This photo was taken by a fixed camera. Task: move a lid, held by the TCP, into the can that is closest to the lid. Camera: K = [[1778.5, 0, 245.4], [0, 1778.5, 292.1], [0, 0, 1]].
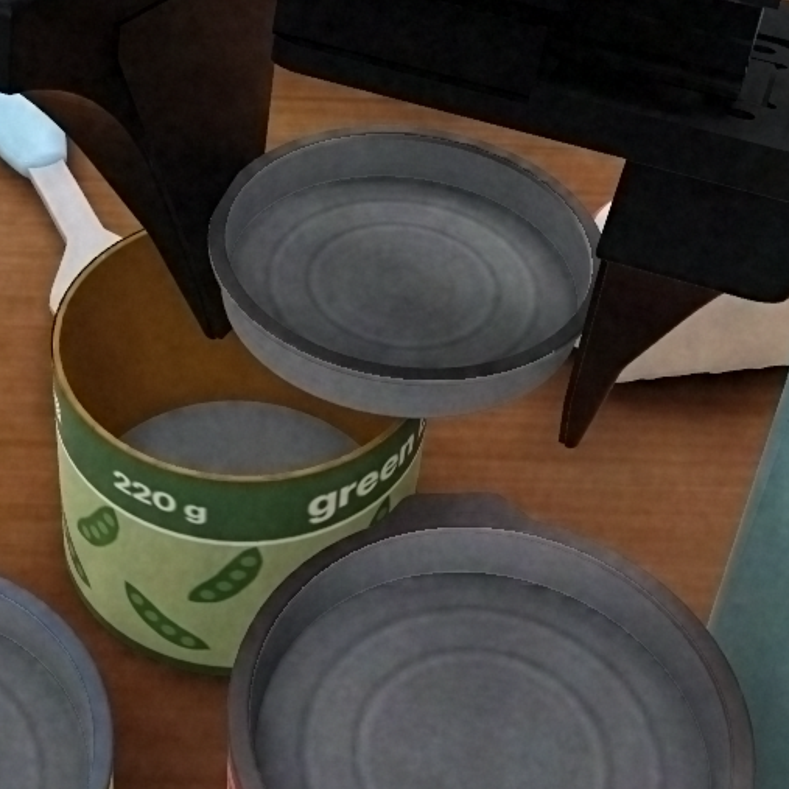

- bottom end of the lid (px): (400, 292)
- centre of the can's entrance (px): (243, 335)
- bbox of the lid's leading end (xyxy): [221, 183, 581, 419]
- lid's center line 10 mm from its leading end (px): (407, 245)
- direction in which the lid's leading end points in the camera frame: [-0.05, 0.76, 0.65]
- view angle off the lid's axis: 50 degrees
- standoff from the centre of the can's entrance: 7 mm
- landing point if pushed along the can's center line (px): (397, 321)
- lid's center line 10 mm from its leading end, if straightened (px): (405, 247)
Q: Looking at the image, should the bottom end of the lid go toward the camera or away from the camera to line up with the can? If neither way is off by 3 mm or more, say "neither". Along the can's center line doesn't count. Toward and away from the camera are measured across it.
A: toward
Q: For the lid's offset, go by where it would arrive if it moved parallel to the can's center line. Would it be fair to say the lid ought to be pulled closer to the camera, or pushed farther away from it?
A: pulled
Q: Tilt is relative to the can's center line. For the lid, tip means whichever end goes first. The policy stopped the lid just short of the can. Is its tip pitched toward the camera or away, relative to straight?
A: Its tip is pitched toward the camera.
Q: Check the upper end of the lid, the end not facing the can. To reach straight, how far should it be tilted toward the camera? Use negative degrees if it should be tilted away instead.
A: 3°
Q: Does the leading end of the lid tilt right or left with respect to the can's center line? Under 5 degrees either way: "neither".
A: neither
